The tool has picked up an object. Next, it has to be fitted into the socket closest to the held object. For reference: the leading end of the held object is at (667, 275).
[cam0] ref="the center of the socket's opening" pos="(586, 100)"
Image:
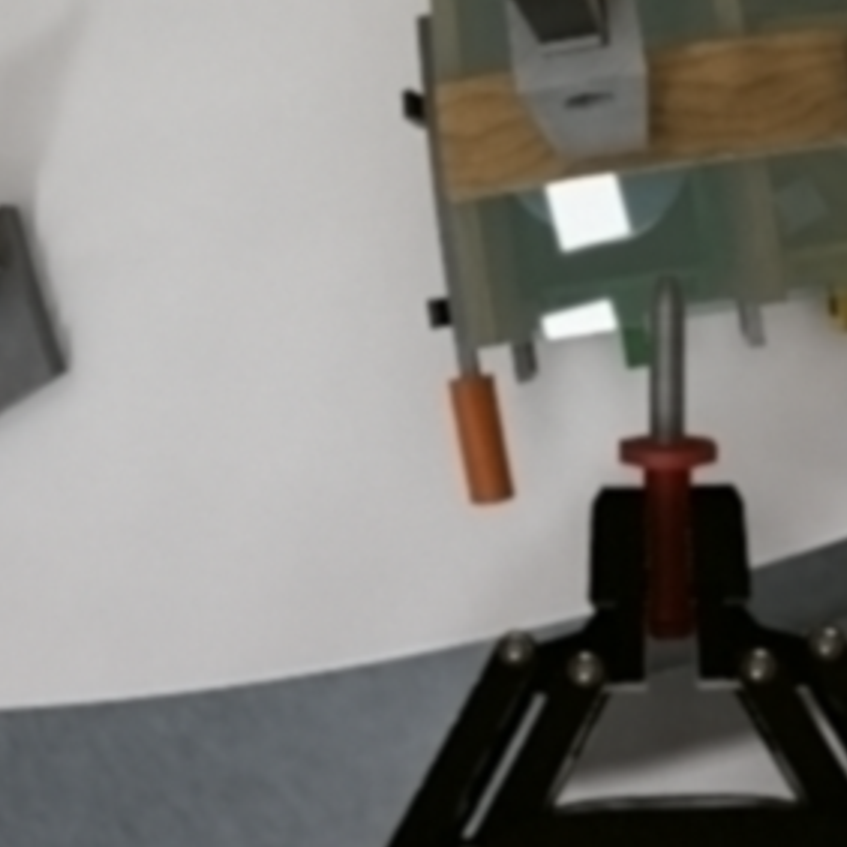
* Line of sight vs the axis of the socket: 76°
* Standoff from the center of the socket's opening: 30.1 mm
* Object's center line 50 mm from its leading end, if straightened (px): (712, 569)
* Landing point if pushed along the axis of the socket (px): (640, 94)

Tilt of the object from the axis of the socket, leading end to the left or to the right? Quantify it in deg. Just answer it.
Right, 9°

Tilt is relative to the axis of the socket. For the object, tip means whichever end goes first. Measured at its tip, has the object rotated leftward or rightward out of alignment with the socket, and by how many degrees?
Rightward, 9°

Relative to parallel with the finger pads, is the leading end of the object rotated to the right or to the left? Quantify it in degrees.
0°

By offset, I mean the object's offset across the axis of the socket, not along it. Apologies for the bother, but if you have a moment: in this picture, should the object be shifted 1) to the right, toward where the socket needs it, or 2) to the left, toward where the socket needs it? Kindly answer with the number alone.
2
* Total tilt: 9°
